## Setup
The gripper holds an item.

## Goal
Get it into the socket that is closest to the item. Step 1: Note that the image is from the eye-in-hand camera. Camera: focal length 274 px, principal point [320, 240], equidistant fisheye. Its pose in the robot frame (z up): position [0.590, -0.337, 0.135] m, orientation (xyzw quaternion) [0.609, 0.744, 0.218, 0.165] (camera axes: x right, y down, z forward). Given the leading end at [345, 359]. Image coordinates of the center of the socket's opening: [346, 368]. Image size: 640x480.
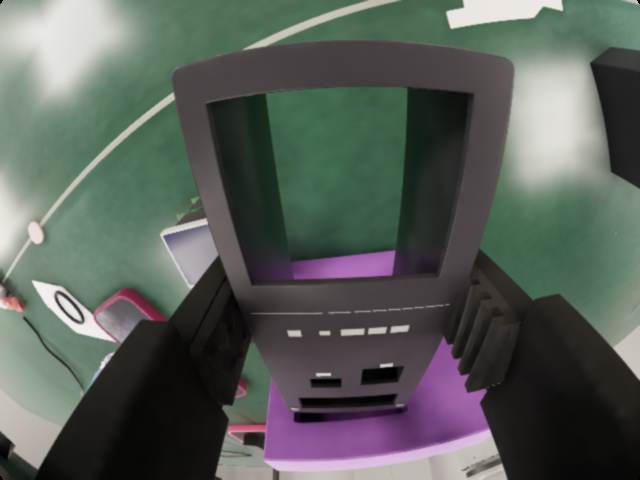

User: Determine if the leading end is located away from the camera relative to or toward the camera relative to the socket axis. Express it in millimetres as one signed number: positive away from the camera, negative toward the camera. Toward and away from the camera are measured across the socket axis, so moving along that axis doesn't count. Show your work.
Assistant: Leading end at [345, 359], socket at [346, 368]
Gap along the axis ≈ 6.1 mm
Pushed straight in, it lands at [346, 367]
Its miss has a component of 1.1 px away from the camera
Scale that way ≈ 2.1 px/mm
Offset = 1.1 / 2.1 = 0.5 mm
So: 0.5
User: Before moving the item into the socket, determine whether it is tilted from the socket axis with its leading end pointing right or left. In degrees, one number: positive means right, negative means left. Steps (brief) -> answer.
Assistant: Leading end at [345, 359]
50 mm back along its center line: [346, 259]
If it were straight, that would be at [334, 250]
The difference has a component of 10.5 px right
At about 3.99 px/mm, that's 10.5 / 3.99 = 2.6 mm
Its tail end leans asin(2.6 / 50) = 3° that way, so its leading end points left
So: -3
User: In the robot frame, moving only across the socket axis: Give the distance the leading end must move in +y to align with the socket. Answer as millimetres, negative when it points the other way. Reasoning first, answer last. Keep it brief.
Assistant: Move right ≈ 0.0 mm, along [-0.32, 0.95, 0.00]
Move away from the camera ≈ -0.5 mm, along [0.00, 0.00, -1.00]
y: 0.0 × 0.95 + -0.5 × 0.0 = 0.0 mm
So: 0.0
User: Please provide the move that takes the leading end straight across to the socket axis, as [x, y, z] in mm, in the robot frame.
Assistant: [0.0, 0.0, 0.5]
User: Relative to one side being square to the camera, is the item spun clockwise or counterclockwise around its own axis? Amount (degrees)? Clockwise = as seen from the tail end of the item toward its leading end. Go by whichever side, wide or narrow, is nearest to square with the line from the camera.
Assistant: 3° counterclockwise
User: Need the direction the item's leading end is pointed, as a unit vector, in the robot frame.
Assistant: [0.96, 0.27, -0.08]
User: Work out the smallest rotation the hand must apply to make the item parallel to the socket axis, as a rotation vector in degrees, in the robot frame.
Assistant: [1, -4, 3]
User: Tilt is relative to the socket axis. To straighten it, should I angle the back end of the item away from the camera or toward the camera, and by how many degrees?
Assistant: Away from the camera, 4 degrees
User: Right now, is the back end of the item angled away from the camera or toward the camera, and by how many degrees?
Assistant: Toward the camera, 4 degrees
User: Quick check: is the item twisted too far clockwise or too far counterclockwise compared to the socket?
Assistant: clockwise
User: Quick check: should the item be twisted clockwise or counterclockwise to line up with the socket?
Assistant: counterclockwise
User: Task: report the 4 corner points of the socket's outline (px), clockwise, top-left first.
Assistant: [298, 330], [387, 321], [408, 411], [293, 422]
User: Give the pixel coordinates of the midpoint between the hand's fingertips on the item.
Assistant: [345, 256]
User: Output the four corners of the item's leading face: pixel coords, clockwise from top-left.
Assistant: [297, 316], [389, 312], [405, 407], [289, 412]
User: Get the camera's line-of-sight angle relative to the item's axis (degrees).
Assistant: 29
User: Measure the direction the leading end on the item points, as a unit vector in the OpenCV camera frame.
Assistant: [0.07, 0.80, 0.59]
